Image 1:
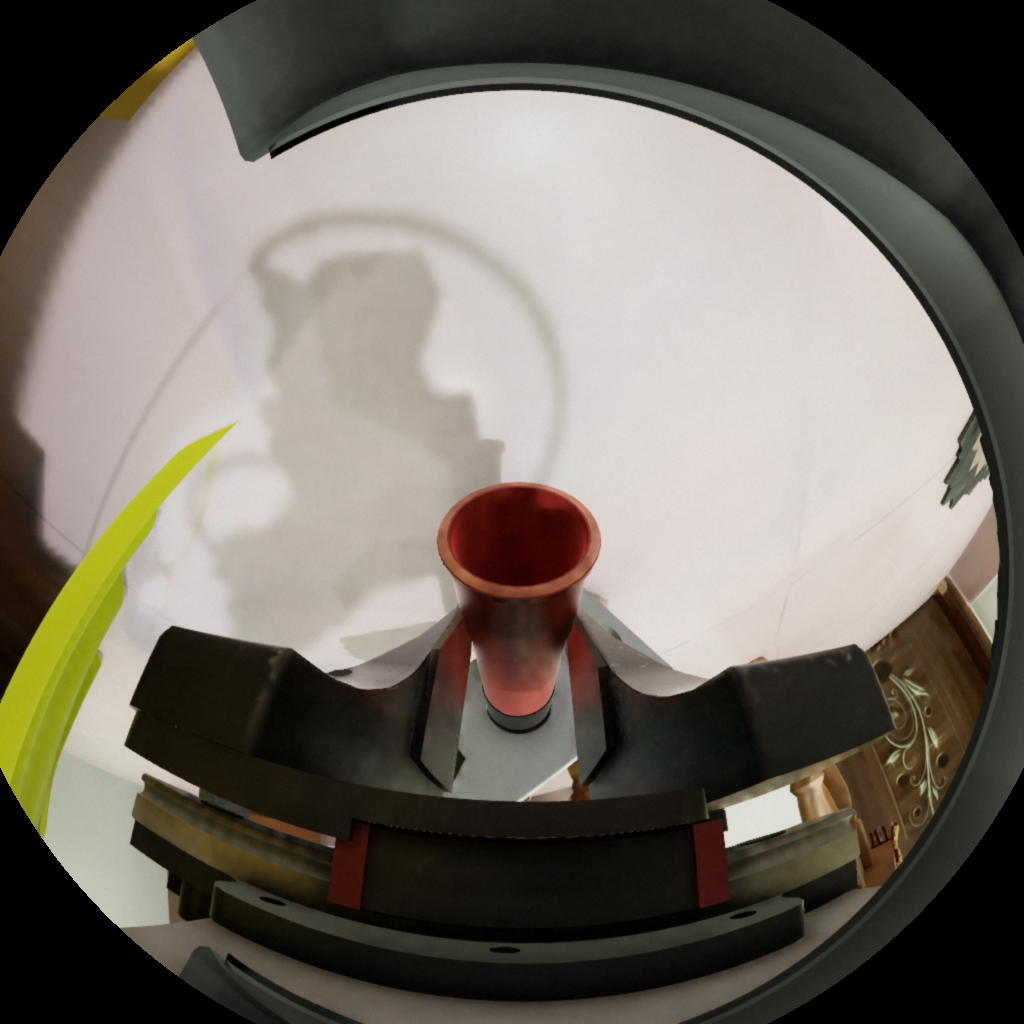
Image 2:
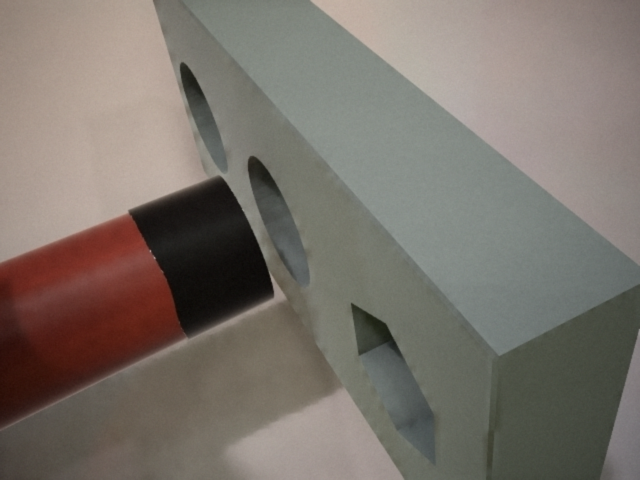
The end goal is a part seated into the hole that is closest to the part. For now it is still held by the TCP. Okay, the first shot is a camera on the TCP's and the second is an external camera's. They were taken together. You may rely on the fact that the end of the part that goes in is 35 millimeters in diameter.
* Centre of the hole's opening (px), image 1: (519, 703)
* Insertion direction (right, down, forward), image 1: [0.00, 0.74, 0.68]
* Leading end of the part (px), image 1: (518, 700)
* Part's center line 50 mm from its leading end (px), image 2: (55, 320)
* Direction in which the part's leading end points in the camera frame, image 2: [0.89, -0.40, 0.23]
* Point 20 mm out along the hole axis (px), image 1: (519, 690)
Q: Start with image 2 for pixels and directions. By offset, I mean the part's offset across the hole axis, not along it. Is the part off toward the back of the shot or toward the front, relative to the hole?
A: Toward the front
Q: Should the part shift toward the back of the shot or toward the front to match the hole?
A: Toward the back
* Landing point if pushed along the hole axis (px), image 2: (279, 222)
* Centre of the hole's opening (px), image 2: (277, 222)
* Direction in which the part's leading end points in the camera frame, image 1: [0.01, 0.75, 0.66]
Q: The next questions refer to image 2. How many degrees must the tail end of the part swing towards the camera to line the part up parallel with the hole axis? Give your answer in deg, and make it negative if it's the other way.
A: 1
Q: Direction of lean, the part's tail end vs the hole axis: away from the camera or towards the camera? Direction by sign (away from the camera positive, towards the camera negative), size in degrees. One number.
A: 1
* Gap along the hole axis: 0.96 cm
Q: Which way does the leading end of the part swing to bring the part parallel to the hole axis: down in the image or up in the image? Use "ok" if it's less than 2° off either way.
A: ok
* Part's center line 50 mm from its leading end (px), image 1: (518, 659)
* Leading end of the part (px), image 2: (245, 237)
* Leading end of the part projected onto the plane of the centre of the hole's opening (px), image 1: (518, 705)
